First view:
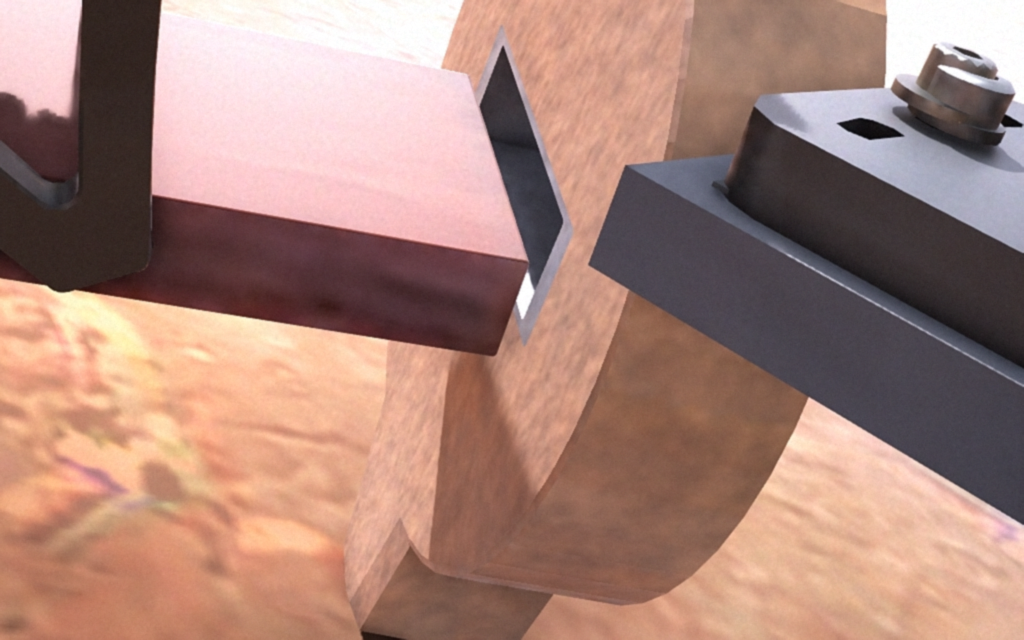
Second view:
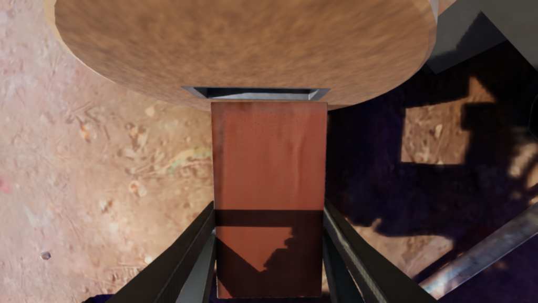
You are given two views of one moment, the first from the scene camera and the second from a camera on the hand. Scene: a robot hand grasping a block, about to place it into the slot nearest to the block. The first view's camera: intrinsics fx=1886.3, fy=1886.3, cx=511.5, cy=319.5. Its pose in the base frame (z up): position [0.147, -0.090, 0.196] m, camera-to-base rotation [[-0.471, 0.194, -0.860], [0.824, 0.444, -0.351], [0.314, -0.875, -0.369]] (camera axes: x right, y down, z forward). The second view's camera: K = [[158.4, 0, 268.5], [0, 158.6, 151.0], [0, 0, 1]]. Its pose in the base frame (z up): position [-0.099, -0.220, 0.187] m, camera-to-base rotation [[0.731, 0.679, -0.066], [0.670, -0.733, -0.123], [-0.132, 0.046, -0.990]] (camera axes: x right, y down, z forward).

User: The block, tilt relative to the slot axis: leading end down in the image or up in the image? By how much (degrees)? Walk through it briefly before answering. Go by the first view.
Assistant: Leading end at [482, 207]
50 mm back along its center line: [182, 152]
If it were straight, that would be at [186, 136]
The difference has a component of 16.1 px down in the image
At about 6.35 px/mm, that's 16.1 / 6.35 = 2.5 mm
Its back end leans asin(2.5 / 50) = 3° that way, so its leading end points up in the image
=> 3 degrees up
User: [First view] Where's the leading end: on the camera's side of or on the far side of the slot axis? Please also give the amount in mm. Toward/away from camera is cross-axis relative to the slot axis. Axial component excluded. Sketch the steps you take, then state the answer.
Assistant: The first view: leading end at [482, 207], slot at [512, 173]
The second view: leading end at [269, 105], slot at [257, 94]
Let g be the gap along the axis, d the offset away from the first view's camera, and s the offset downward in the first view
s ≈ 6.6 mm
In the first view it looks 3.4 mm out along the axis: 0.96 g + 0.29 d = 3.4
In the second view it looks 6.8 mm across the axis (right is positive): -0.86 d + 0.51 s = 6.8
Solving: g = 4.7 mm, d = -4.0 mm
=> 4.0 mm to the camera's side
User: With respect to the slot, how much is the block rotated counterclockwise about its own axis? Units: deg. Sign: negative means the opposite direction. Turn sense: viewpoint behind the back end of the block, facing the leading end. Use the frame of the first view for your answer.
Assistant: -1
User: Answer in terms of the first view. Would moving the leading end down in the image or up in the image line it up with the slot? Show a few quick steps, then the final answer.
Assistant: Leading end at [482, 207], slot at [512, 173]
Gap along the axis ≈ 4.8 mm
Pushed straight in, it lands at [509, 213]
Its miss has a component of 39.7 px down in the image
Scale that way ≈ 5.99 px/mm
Offset = 39.7 / 5.99 = 6.6 mm
=> Up
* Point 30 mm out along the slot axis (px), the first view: [341, 131]
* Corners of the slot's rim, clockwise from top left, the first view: [503, 43], [564, 221], [522, 321], [469, 133]
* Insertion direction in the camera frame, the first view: [0.93, 0.20, 0.31]
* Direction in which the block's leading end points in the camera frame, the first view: [0.94, 0.15, 0.30]
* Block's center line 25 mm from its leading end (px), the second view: [269, 148]
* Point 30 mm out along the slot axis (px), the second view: [256, 148]
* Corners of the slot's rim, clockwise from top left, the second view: [192, 87], [319, 89], [309, 99], [207, 98]
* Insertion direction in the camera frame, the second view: [0.01, -1.00, -0.05]
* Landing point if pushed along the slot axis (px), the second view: [269, 96]
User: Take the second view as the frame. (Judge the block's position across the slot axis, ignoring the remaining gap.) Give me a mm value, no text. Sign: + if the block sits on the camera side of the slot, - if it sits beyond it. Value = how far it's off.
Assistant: -3.9
